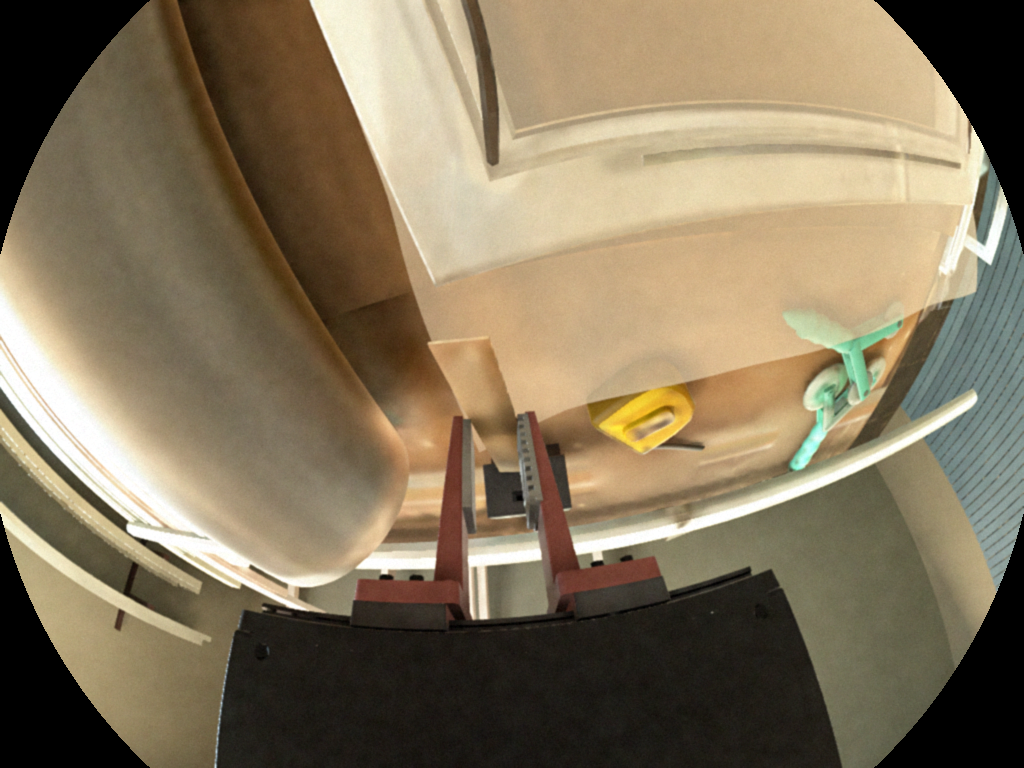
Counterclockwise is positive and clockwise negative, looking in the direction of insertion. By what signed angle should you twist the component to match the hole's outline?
+6.8°
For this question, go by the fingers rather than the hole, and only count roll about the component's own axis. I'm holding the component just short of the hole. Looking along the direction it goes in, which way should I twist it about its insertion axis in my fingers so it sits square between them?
Counterclockwise
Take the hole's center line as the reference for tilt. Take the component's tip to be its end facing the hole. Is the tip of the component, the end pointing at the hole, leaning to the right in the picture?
Yes
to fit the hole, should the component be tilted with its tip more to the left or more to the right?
left
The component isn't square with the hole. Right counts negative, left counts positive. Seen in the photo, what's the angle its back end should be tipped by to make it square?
-4.5°
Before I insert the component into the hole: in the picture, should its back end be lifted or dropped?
Dropped
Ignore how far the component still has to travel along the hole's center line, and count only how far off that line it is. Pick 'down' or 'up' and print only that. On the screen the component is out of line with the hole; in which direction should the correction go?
down
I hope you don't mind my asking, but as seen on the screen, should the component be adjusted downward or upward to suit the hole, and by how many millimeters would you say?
Downward, 10.2 mm
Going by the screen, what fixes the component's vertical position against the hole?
Bring it lower
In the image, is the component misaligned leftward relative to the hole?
Yes
